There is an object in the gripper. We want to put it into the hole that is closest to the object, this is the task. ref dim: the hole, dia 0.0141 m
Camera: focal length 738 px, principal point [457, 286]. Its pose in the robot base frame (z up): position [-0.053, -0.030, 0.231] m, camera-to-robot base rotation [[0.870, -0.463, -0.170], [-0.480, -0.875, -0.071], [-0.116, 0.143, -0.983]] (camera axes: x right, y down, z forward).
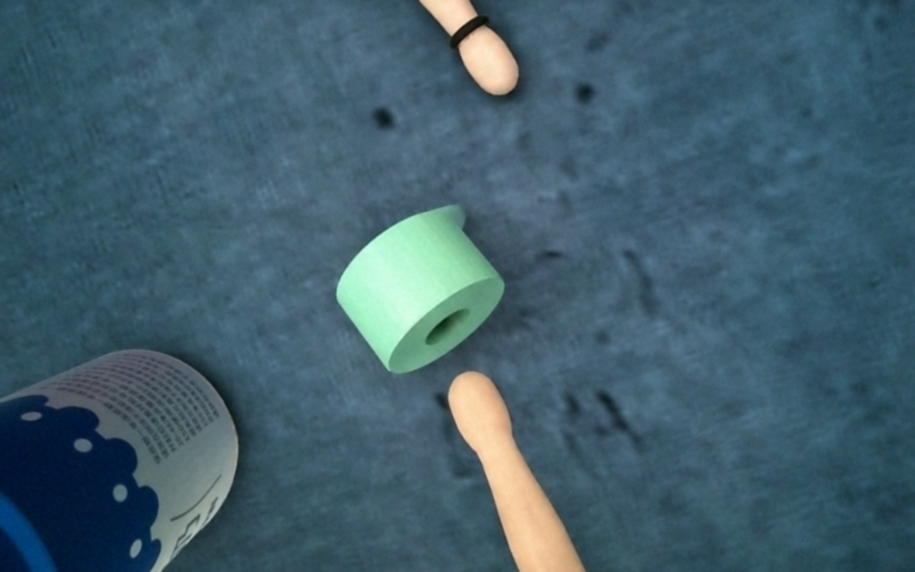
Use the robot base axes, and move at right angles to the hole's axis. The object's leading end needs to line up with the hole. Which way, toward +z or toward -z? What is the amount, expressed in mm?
+z, 2.1 mm
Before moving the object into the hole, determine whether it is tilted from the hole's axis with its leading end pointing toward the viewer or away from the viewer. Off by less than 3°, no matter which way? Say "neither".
Toward
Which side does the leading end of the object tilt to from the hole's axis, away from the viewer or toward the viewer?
Toward
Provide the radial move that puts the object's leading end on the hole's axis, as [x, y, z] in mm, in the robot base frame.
[4.8, 2.1, 2.1]
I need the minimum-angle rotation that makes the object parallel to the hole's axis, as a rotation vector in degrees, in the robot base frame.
[-6, 4, 14]
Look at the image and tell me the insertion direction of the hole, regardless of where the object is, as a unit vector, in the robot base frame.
[-0.24, 0.90, -0.37]
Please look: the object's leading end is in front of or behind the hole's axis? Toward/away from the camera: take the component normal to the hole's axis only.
Behind
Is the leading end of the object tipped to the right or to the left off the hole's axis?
Right
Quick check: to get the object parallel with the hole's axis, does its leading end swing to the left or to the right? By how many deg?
Left, 13°
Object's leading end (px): [462, 374]
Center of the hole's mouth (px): [447, 327]
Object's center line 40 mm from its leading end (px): [530, 524]
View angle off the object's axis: 85°
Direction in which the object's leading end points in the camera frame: [-0.41, -0.89, 0.20]
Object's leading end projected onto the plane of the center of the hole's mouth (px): [436, 340]
